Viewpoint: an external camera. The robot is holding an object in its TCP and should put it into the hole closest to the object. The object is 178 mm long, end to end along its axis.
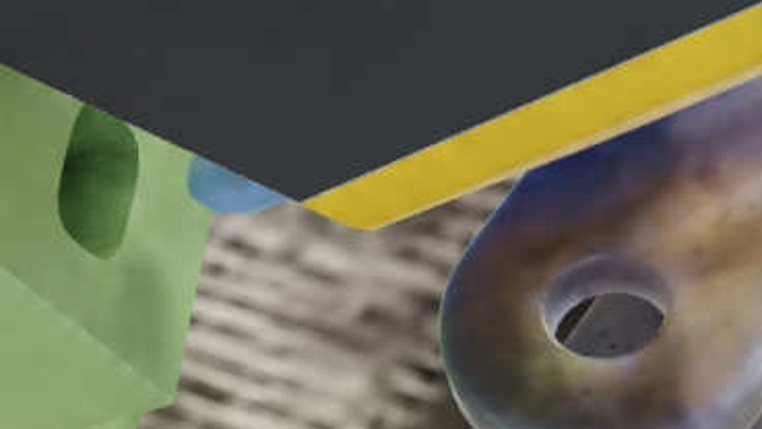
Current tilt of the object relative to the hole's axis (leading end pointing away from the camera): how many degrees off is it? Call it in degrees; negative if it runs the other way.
-12.8
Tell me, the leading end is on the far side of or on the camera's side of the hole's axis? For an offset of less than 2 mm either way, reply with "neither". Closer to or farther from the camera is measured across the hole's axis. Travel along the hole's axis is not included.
far side
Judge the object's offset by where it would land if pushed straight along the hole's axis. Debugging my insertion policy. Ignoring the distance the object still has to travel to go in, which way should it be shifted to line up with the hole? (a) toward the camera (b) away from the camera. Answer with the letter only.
a
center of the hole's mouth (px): (99, 179)
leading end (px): (191, 192)
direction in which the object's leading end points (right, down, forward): [-0.77, 0.44, 0.47]
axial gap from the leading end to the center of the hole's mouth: 4 mm
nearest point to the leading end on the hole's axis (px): (139, 164)
